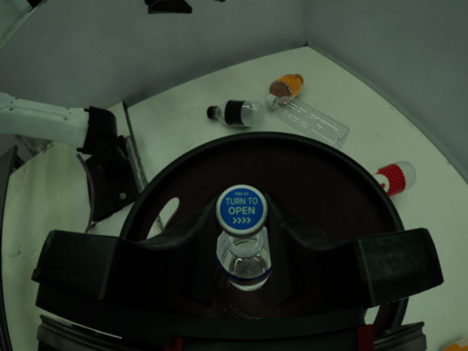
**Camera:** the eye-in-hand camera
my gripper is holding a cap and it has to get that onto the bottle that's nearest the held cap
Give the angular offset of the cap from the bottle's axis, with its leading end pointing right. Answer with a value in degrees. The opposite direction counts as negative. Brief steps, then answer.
Leading end at (242, 214)
10 mm back along its center line: (241, 210)
If it were straight, that would be at (241, 207)
The difference has a component of 0.0 px right
At about 1.69 px/mm, that's 0.0 / 1.69 = 0.0 mm
Its top leans asin(0.0 / 10) = 0° that way
Answer: 0
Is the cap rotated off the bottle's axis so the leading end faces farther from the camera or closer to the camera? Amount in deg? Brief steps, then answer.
If it were straight, the cap would be seen about 23° from end-on
It's seen about 13° from end-on
Its top leans 23 - 13 = 10° closer to the camera, so its leading end points farther from the camera
Answer: 10° farther
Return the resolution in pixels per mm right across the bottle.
1.3
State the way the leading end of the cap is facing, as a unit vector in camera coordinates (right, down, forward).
[0.06, 0.39, 0.92]
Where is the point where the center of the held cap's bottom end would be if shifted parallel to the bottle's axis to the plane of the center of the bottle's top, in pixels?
(244, 232)
